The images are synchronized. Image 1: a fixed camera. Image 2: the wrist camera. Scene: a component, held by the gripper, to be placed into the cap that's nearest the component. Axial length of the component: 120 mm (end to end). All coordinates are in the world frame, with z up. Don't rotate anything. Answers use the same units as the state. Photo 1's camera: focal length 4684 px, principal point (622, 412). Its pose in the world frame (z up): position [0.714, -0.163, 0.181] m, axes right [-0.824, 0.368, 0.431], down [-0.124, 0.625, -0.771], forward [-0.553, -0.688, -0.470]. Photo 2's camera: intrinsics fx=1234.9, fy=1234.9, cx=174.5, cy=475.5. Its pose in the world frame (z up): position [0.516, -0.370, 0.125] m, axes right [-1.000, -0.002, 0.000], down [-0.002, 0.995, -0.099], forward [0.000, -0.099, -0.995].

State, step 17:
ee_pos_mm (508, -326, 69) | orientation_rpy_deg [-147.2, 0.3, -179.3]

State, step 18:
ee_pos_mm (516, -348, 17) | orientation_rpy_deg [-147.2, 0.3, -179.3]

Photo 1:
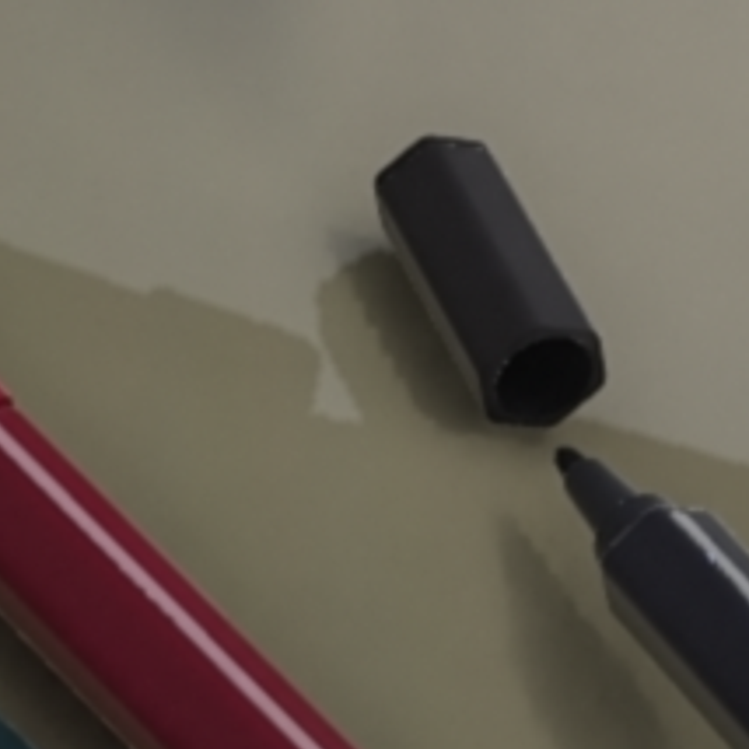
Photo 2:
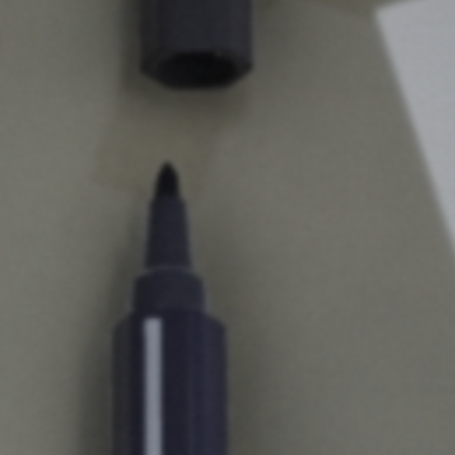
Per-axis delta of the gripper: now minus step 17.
(8, -22, -52)

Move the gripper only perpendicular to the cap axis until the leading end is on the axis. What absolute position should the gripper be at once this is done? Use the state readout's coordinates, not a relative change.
(513, -348, 17)
